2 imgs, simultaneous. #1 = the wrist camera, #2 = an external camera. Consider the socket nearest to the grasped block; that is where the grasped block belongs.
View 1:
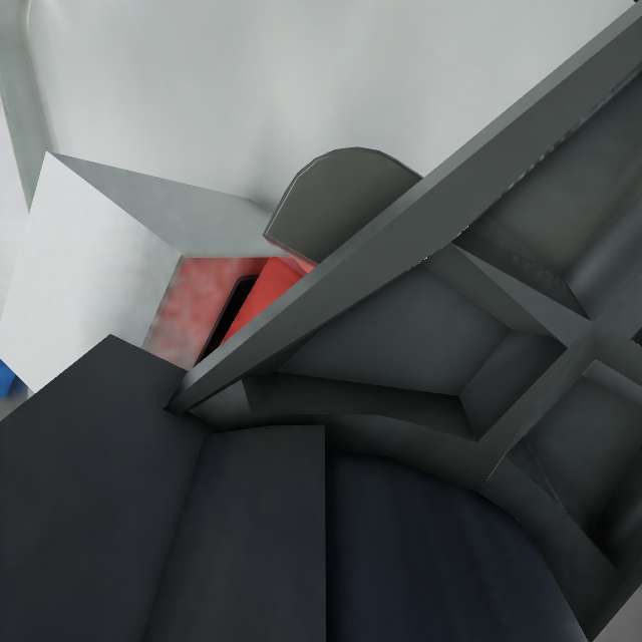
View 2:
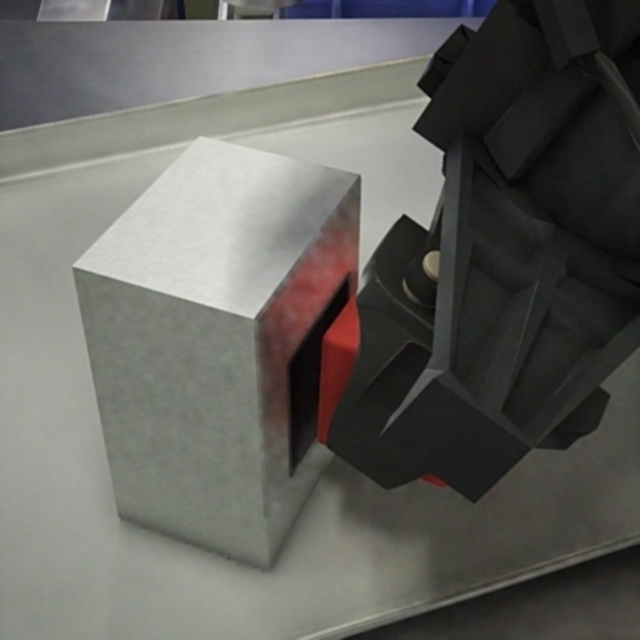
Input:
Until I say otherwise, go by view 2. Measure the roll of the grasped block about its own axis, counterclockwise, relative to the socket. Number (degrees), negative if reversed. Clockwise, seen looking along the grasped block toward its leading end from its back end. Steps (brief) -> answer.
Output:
Across its leading end, its midline runs from (342, 403) to (349, 296)
Matched to the socket, that would run from (343, 401) to (348, 298)
So it's rolled about 2° clockwise
Answer: -2
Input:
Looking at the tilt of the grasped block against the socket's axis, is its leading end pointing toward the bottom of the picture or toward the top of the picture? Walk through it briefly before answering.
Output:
Leading end at (345, 352)
10 mm back along its center line: (380, 363)
If it were straight, that would be at (380, 362)
The difference has a component of 1.2 px toward the bottom of the picture
At about 3.77 px/mm, that's 1.2 / 3.77 = 0.3 mm
Its back end leans asin(0.3 / 10) = 2° that way, so its leading end points toward the top of the picture
Answer: Up
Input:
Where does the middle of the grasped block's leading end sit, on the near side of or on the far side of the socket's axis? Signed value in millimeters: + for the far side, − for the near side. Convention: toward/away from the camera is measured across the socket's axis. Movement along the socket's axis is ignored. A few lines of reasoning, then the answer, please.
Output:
View 2: leading end at (345, 352), socket at (320, 374)
View 1: leading end at (270, 301), socket at (249, 323)
Let g be the gap along the axis, d the offset away from view 2's camera, and s the offset downward in view 2
s ≈ -7.6 mm
In view 2 it looks 4.8 mm out along the axis: 0.96 g + 0.29 d = 4.8
In view 1 it looks -9.6 mm across the axis (down is positive): -0.95 d + 0.31 s = -9.6
Solving: g = 2.7 mm, d = 7.6 mm
Answer: 7.6
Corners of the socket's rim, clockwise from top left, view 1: (239, 280), (299, 274), (256, 352), (189, 380)
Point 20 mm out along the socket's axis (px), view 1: (295, 358)
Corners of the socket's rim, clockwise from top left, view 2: (348, 277), (345, 382), (292, 472), (289, 364)
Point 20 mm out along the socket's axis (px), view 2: (391, 396)
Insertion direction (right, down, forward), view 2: [-0.92, -0.26, 0.30]
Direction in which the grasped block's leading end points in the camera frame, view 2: [-0.91, -0.29, 0.30]
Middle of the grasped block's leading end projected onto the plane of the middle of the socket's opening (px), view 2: (336, 349)
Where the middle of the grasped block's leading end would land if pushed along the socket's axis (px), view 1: (263, 296)
